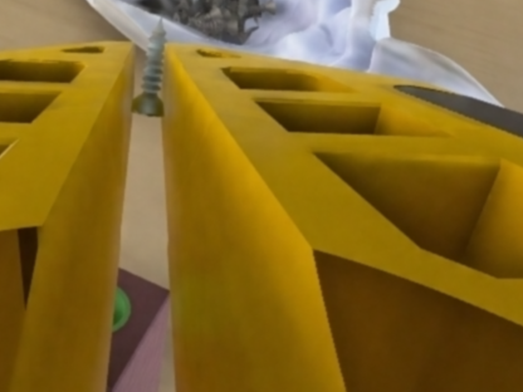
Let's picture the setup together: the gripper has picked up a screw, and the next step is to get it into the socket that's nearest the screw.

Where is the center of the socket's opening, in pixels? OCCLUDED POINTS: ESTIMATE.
(93, 304)
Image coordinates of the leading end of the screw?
(146, 114)
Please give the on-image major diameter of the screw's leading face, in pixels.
43
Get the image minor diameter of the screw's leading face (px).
11
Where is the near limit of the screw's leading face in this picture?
(146, 120)
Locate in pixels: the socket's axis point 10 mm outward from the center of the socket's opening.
(102, 242)
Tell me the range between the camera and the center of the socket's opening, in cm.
8.8 cm
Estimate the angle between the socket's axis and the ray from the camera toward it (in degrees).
55
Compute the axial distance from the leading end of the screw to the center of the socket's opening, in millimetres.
32.9
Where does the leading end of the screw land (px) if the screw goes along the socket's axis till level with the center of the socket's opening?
(117, 320)
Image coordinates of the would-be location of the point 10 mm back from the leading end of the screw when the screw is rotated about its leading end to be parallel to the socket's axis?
(155, 54)
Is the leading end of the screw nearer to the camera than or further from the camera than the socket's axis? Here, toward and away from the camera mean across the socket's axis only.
nearer
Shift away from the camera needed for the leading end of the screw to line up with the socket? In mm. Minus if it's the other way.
2.6
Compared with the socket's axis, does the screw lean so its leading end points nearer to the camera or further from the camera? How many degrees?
0°
